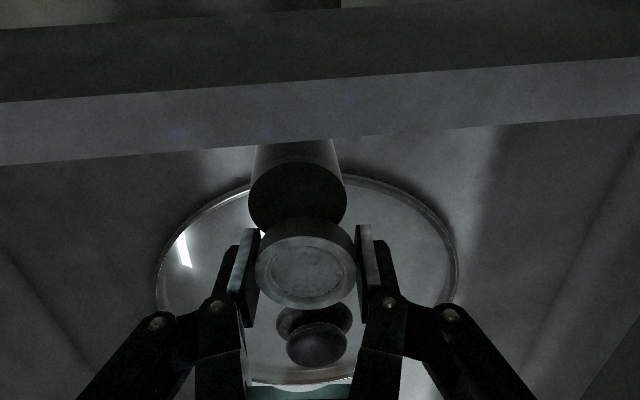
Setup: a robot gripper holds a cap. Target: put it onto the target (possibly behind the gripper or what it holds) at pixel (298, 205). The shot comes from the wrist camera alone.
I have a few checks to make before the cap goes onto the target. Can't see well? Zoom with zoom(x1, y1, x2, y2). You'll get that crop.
zoom(200, 70, 430, 300)
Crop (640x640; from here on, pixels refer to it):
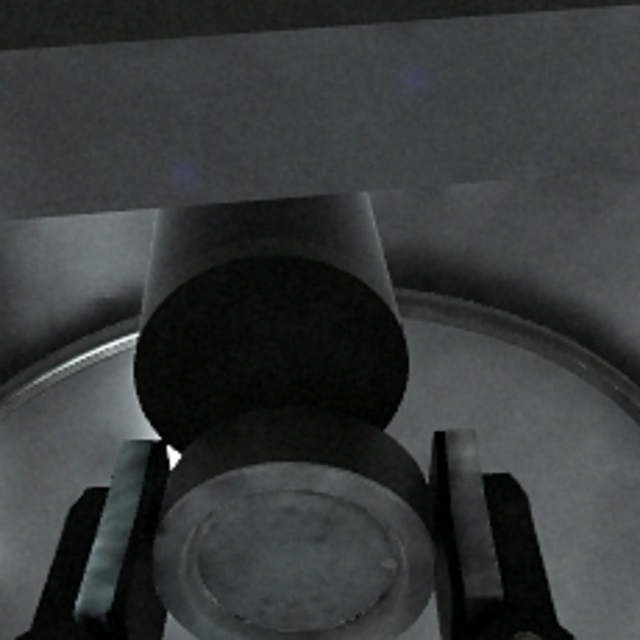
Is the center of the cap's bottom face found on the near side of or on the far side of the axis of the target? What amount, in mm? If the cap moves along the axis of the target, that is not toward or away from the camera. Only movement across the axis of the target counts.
20.0 mm to the far side
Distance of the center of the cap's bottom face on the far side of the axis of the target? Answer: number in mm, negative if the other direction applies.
20.0
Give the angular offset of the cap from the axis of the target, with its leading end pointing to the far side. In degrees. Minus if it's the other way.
0
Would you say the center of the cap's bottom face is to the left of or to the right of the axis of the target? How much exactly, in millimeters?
2.0 mm right
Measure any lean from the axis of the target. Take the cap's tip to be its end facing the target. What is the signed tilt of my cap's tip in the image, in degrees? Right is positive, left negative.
6°
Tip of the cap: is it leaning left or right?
Right.
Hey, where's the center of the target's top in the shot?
(273, 376)
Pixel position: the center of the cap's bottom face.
(298, 512)
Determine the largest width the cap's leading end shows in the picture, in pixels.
267
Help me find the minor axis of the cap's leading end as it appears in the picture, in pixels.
196
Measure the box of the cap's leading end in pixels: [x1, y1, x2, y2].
[164, 407, 430, 603]
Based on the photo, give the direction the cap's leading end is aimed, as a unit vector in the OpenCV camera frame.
[0.01, -0.57, 0.82]
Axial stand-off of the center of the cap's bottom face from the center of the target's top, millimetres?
7.9 mm
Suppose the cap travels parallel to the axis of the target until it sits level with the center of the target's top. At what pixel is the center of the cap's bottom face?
(294, 478)
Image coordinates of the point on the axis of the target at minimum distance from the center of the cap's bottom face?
(275, 408)
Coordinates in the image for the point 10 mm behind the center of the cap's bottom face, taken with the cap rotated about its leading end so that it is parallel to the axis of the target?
(302, 560)
